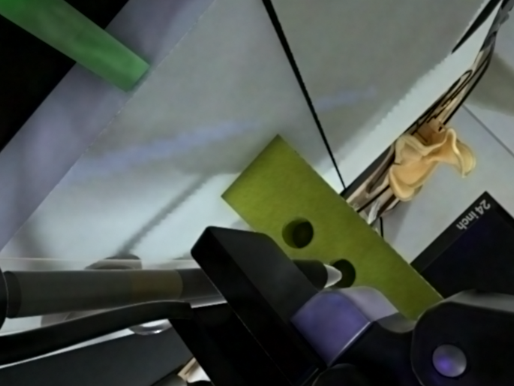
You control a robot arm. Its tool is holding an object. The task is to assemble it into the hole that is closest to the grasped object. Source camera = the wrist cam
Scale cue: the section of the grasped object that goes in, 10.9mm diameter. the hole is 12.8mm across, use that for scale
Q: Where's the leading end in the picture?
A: x=337, y=275
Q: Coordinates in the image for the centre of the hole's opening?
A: x=339, y=274
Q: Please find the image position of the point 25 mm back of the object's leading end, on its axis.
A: x=301, y=277
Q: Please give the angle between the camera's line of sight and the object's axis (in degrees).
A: 26
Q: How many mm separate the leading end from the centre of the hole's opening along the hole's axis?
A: Unclear when looking along the axis: roughly 0 to 10 mm. A side view would help.
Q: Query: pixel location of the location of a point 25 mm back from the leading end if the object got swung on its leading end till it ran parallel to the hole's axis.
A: x=327, y=277
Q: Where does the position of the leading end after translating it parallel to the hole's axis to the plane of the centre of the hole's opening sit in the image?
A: x=339, y=275
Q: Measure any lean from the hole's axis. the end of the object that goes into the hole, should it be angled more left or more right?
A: left
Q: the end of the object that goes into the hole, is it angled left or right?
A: right
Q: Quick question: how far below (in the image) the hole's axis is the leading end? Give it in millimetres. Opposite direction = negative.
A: 0.2
